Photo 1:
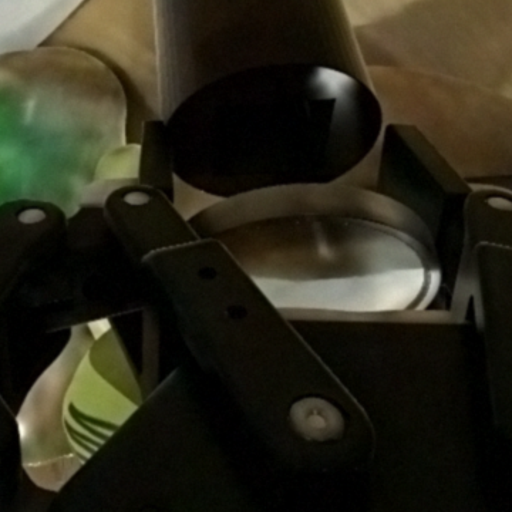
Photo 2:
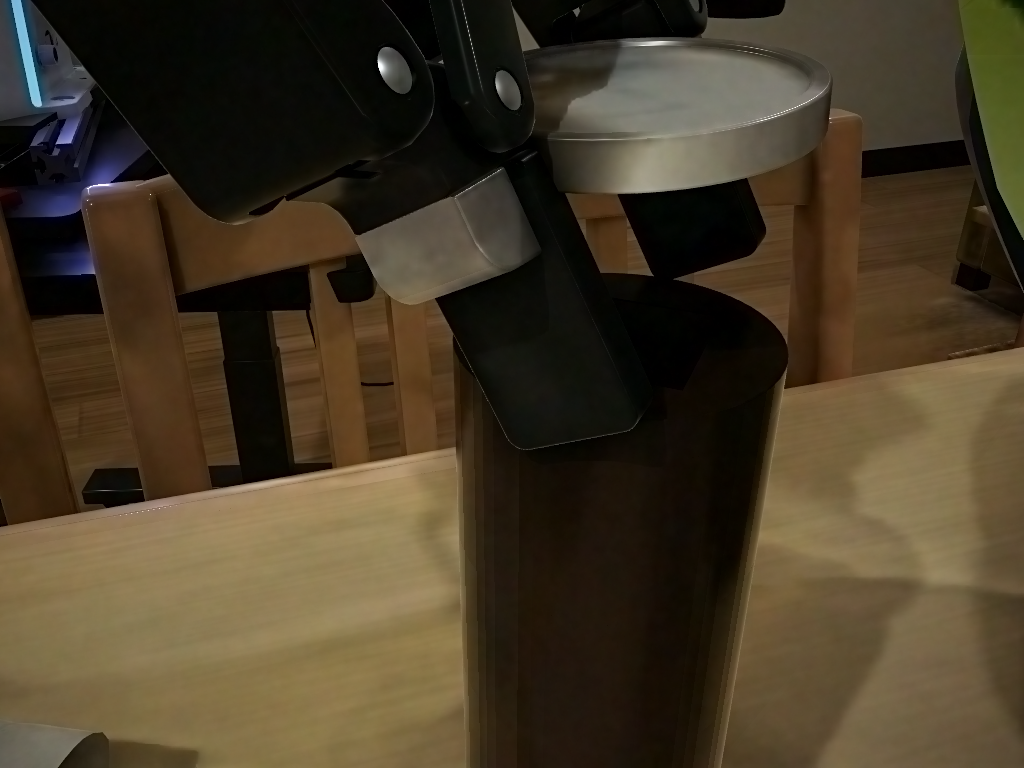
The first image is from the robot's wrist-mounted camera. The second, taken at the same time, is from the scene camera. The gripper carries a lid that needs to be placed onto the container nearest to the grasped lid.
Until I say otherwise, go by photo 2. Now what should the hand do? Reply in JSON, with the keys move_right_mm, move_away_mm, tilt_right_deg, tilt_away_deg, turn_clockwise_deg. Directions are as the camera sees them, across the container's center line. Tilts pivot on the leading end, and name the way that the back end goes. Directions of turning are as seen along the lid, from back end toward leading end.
{"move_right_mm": 0.8, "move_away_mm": 0.1, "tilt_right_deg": 4, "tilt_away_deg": 3, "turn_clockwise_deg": 0}
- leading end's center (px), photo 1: (294, 262)
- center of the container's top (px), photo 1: (271, 140)
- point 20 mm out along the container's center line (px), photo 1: (284, 209)
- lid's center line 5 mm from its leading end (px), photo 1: (297, 284)
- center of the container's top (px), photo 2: (618, 334)
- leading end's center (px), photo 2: (625, 127)
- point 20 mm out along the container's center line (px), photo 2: (625, 217)
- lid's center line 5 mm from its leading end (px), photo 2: (625, 93)
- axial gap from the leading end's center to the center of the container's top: 34 mm
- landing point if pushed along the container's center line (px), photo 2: (613, 334)
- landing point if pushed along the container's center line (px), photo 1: (269, 138)
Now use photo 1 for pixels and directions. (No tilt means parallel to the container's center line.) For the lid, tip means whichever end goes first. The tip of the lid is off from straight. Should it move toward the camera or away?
toward
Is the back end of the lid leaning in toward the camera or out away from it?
toward
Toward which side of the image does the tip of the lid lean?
Right
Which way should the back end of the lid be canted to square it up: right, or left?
It should be canted right.
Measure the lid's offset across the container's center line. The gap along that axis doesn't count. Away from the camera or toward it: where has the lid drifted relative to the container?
Toward it
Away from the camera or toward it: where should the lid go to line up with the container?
Away from it
